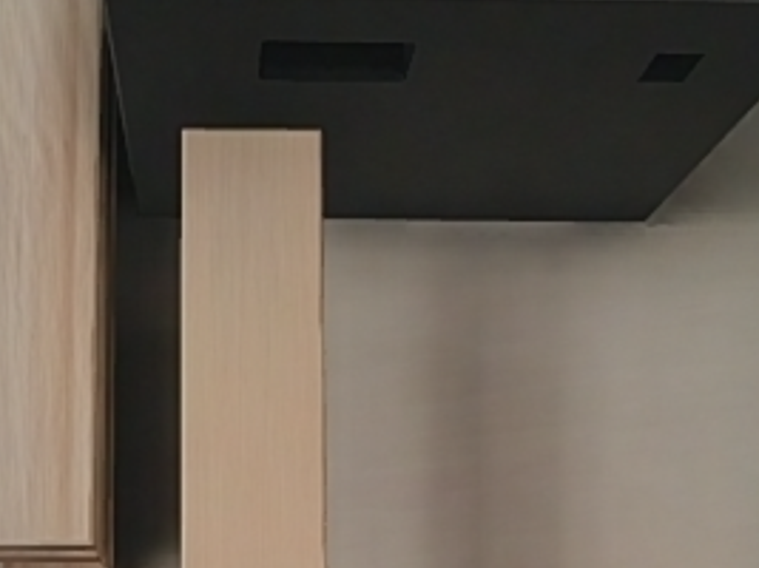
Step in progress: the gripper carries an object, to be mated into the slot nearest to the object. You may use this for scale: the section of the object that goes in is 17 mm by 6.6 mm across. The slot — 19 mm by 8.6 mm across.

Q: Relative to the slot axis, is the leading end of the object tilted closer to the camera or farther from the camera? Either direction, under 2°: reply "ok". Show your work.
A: Leading end at [251, 140]
30 mm back along its center line: [252, 375]
If it were straight, that would be at [252, 374]
The difference has a component of 1.5 px farther from the camera
At about 2.42 px/mm, that's 1.5 / 2.42 = 0.6 mm
Its rear end leans asin(0.6 / 30) = 1° that way, so its leading end points closer to the camera
Final answer: ok
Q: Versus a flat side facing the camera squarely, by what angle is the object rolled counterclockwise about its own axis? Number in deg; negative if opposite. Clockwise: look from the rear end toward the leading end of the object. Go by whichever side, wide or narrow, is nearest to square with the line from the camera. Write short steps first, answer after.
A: Across its leading end, its midline runs from [182, 140] to [319, 140]
Square to the camera, that would run from [182, 140] to [319, 139]
So it's rolled about 1° clockwise
Final answer: -1
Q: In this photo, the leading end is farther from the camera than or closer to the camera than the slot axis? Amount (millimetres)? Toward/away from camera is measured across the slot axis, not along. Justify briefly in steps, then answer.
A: Leading end at [251, 140], slot at [335, 62]
Gap along the axis ≈ 10.3 mm
Pushed straight in, it lands at [250, 62]
Its miss has a component of 2.9 px closer to the camera
Scale that way ≈ 4.69 px/mm
Offset = 2.9 / 4.69 = 0.6 mm
Final answer: 0.6 mm closer
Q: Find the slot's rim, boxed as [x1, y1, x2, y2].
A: [258, 40, 417, 83]
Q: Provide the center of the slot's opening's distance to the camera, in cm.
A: 14.3 cm
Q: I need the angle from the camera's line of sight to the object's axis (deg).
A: 62
